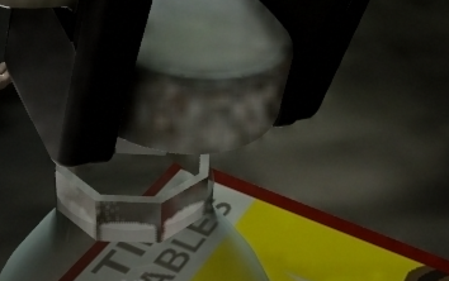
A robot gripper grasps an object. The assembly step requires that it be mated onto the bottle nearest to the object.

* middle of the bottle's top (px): (136, 153)
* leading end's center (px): (178, 90)
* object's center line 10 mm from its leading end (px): (188, 31)
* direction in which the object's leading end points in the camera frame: [-0.26, 0.78, 0.57]
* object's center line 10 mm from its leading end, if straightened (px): (181, 30)
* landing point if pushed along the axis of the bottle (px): (174, 175)
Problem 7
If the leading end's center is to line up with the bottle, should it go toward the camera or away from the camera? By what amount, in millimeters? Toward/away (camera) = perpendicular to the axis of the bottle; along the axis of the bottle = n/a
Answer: 5.4 mm away
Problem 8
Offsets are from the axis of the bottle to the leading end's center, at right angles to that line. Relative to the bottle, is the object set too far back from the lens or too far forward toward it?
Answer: Too far forward toward the lens, 5.4 mm.
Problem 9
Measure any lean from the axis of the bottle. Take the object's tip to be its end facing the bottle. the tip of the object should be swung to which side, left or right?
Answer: right
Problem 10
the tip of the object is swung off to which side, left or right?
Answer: left
